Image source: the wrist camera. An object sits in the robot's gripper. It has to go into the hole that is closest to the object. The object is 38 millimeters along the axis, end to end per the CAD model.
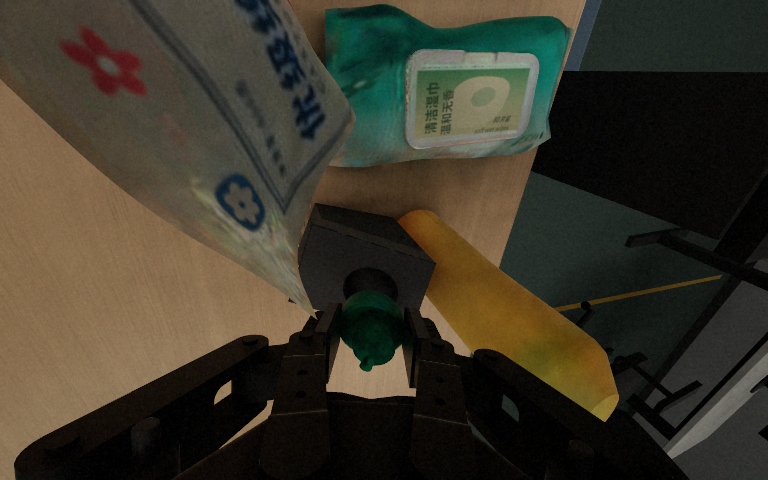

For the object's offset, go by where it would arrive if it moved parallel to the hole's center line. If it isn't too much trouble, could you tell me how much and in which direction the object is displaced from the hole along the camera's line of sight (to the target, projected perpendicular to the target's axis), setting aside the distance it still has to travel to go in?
4 mm away from the camera
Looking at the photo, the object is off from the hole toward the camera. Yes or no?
No
